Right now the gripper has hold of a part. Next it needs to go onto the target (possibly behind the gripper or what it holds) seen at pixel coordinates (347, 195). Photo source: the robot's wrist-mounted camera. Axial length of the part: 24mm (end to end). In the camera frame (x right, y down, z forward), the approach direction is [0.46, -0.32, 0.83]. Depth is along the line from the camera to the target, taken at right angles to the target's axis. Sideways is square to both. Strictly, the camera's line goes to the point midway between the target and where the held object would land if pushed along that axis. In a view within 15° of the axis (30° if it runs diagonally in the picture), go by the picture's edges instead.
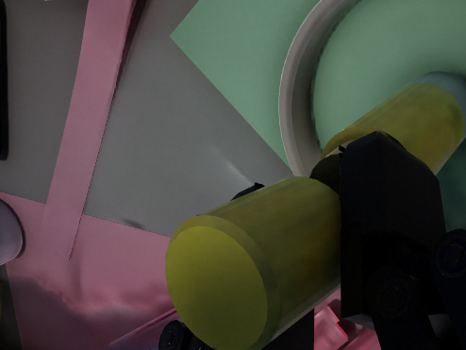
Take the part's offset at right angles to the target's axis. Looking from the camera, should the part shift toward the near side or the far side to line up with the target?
Near side
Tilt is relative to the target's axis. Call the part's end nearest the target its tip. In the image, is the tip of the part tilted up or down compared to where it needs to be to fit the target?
down
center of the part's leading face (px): (305, 235)
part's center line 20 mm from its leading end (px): (231, 279)
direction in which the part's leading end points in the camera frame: [0.55, -0.22, 0.81]
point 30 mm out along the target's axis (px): (267, 271)
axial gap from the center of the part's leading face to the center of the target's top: 13.3 mm
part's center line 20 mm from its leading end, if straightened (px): (244, 294)
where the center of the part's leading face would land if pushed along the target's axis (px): (336, 205)
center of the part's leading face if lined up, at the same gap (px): (317, 224)
